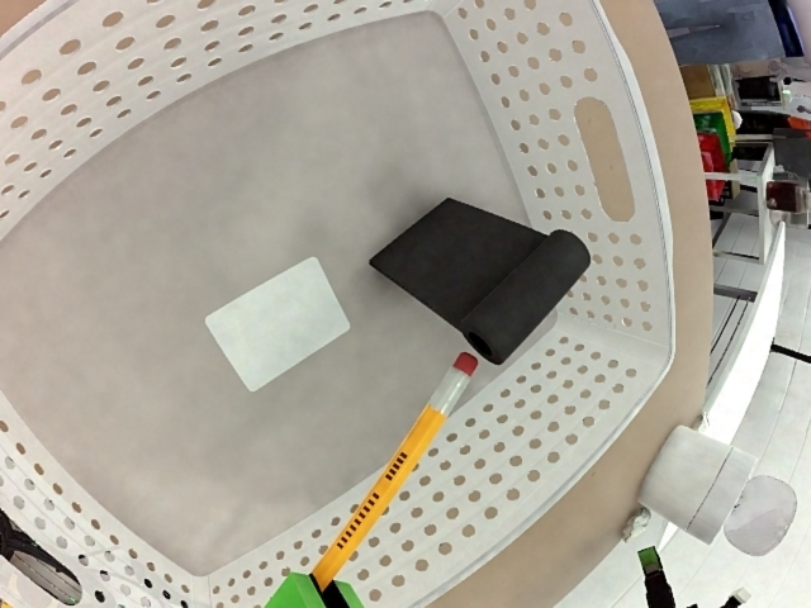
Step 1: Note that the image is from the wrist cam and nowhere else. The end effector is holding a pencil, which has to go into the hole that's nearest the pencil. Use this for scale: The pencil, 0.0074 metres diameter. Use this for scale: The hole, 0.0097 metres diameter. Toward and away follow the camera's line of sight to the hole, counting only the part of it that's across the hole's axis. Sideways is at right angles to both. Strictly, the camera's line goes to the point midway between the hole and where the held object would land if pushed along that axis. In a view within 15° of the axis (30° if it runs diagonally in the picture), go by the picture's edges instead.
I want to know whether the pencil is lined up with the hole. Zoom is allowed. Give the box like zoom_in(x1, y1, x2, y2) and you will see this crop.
zoom_in(370, 270, 530, 430)
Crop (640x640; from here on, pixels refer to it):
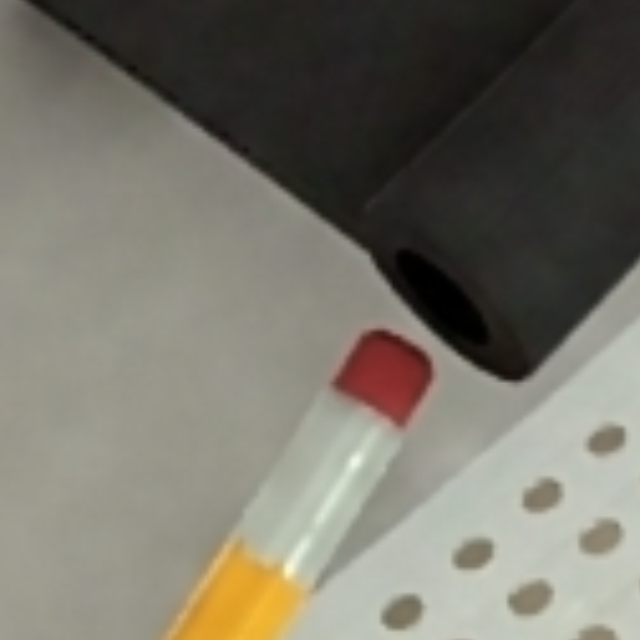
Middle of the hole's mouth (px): (441, 298)
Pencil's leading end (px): (404, 345)
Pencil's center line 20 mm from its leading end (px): (267, 567)
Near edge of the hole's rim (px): (455, 284)
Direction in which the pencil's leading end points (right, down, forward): [0.54, -0.82, 0.21]
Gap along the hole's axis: 3 mm
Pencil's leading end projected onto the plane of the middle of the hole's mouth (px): (434, 315)

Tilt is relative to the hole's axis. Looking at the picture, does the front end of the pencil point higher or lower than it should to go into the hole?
higher

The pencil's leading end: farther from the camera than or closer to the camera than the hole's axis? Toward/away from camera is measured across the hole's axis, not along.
Farther

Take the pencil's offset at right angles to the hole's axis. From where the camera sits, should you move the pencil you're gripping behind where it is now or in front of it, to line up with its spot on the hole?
In front
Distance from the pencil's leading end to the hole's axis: 5 mm
